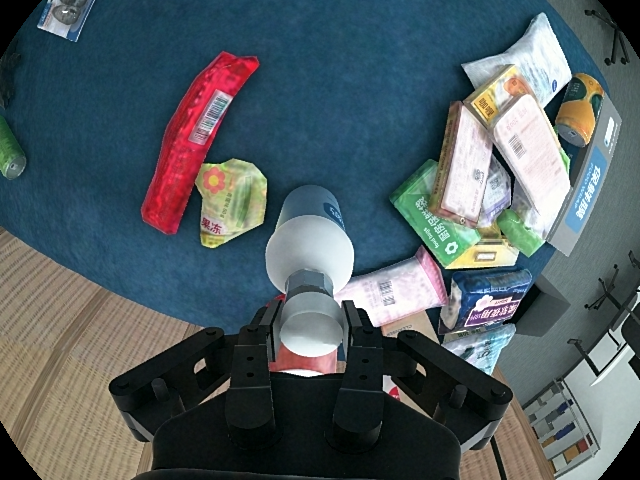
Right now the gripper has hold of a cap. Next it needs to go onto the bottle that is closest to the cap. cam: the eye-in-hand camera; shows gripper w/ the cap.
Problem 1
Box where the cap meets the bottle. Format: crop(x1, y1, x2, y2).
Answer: crop(250, 280, 360, 390)
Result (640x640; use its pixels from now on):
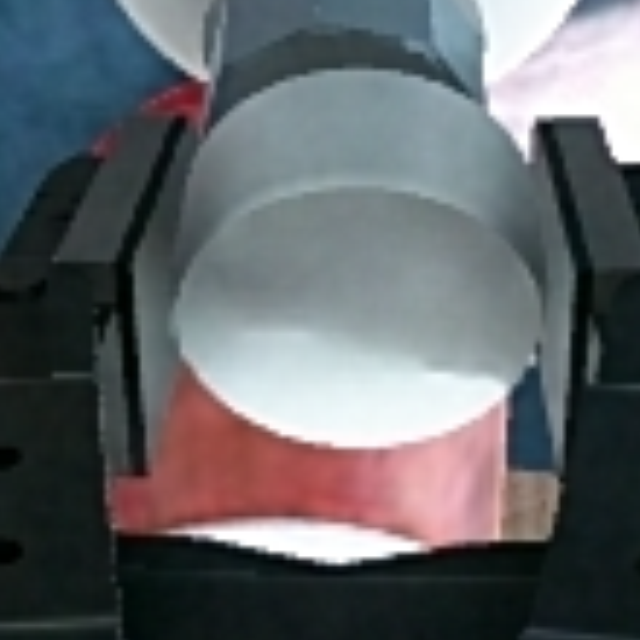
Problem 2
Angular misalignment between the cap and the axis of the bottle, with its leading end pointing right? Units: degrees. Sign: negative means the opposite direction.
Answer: 1
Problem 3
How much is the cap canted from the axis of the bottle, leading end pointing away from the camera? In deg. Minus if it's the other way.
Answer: 6
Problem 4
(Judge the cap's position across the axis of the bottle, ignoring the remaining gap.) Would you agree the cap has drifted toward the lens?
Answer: No
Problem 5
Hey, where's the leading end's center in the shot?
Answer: [360, 212]
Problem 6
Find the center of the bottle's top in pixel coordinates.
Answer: [342, 134]
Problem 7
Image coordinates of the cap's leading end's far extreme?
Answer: [359, 337]
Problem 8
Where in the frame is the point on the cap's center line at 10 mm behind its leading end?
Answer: [359, 276]
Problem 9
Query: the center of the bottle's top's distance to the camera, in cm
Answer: 15.5 cm
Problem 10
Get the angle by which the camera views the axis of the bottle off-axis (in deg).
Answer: 43
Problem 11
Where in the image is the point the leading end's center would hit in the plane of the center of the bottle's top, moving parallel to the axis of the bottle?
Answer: [360, 163]
